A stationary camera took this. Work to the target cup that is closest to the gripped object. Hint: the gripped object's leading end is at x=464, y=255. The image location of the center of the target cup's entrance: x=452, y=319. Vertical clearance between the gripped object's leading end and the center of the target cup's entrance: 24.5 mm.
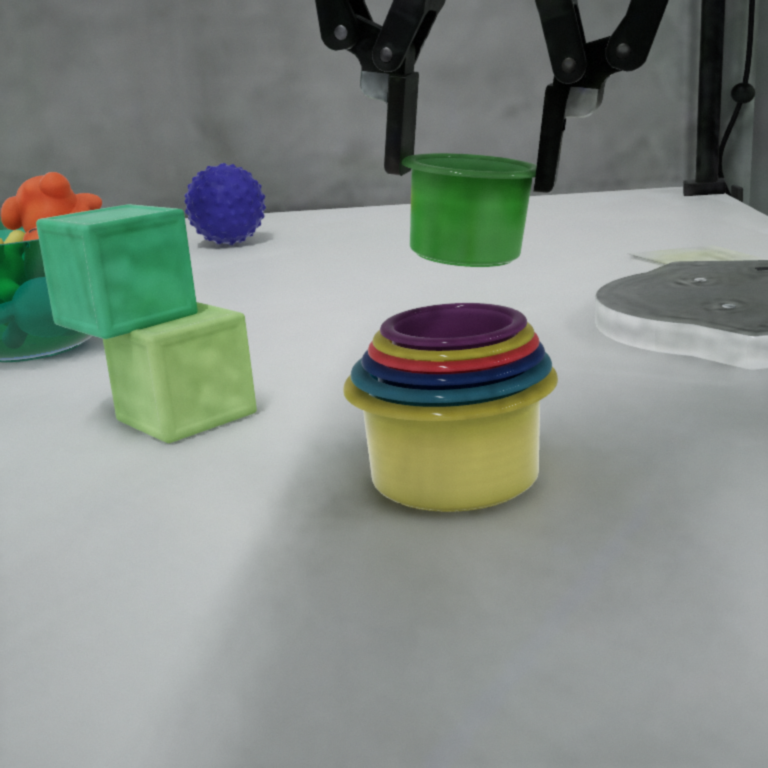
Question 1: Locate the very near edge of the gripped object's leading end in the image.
x=465, y=267
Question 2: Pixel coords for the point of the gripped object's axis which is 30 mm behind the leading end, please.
x=471, y=180
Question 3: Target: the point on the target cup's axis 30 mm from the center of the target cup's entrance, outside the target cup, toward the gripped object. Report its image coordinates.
x=448, y=246
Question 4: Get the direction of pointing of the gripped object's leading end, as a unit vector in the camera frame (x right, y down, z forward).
[-0.06, 0.93, 0.36]
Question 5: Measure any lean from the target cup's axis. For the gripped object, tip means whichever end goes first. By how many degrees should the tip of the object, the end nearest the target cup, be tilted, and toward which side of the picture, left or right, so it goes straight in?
8° to the right
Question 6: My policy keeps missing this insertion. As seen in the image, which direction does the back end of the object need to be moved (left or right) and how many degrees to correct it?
Left, 8 degrees
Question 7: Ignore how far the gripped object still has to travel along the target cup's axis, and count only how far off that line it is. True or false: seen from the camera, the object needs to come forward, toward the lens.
True
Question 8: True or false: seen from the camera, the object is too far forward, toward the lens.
False
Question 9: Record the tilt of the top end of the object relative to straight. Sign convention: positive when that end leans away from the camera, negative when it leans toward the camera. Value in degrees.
-2°
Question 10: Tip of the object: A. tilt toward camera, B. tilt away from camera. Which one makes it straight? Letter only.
A
